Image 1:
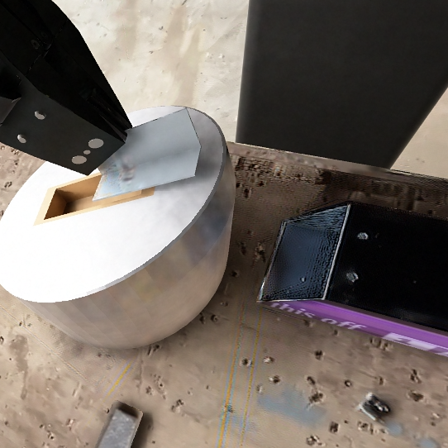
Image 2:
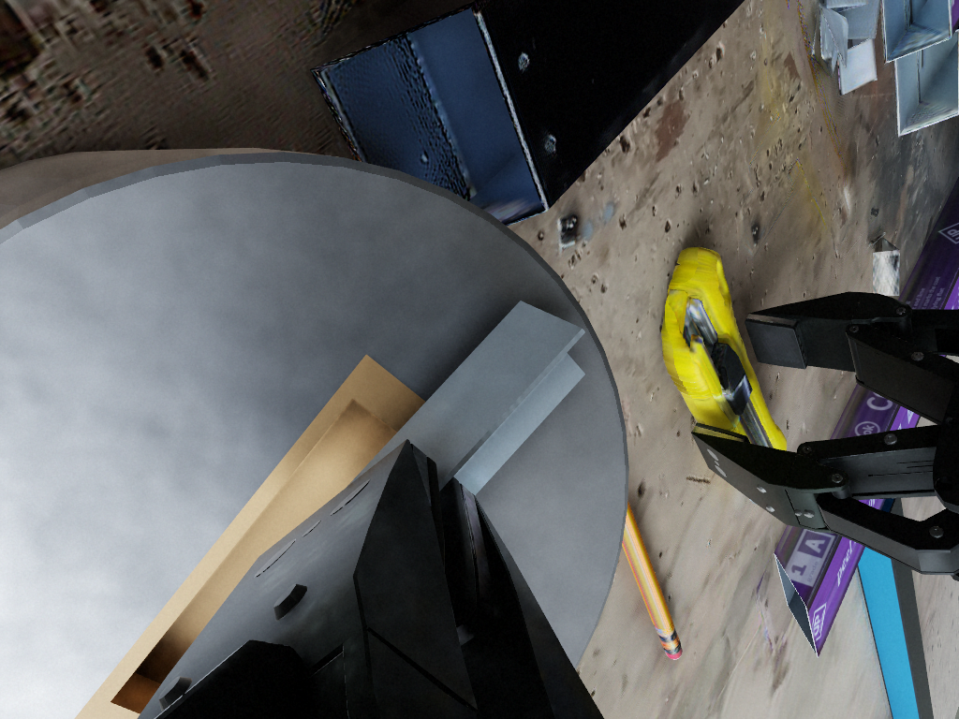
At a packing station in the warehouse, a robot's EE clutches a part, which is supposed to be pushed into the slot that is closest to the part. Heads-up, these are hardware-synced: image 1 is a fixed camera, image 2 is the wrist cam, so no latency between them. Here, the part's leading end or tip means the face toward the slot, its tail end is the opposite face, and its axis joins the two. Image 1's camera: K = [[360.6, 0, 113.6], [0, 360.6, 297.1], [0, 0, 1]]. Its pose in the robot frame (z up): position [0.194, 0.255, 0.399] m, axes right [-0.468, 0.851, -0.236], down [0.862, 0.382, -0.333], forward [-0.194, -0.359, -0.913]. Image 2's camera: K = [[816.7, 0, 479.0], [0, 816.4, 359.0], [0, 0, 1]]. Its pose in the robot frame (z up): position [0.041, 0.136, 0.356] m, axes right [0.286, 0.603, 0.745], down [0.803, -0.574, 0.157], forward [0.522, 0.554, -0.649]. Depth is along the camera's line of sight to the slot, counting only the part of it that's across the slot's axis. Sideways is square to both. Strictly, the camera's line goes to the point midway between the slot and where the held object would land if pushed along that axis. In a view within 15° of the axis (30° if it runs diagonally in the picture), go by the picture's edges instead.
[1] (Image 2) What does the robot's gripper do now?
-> Swing the part's tail end 2° right, pivoting on its leading end. Turn it 4° counterclockwise, as seen from its tail end. Shift the part 28.7 mm left and 2.1 mm away from the camera. Then guide it straight in.
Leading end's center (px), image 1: (144, 175)
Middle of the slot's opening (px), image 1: (93, 191)
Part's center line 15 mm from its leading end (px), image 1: (127, 146)
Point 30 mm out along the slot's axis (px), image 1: (57, 136)
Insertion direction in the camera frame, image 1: [0.46, 0.54, 0.71]
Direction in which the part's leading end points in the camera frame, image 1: [0.49, 0.54, 0.68]
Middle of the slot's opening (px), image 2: (295, 581)
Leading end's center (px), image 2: (447, 452)
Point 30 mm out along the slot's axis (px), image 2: (364, 706)
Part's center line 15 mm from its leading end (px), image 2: (491, 494)
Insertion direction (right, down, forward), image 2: [-0.46, -0.25, 0.85]
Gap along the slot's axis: 3.7 mm
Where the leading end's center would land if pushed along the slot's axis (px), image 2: (436, 444)
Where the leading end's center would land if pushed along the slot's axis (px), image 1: (147, 182)
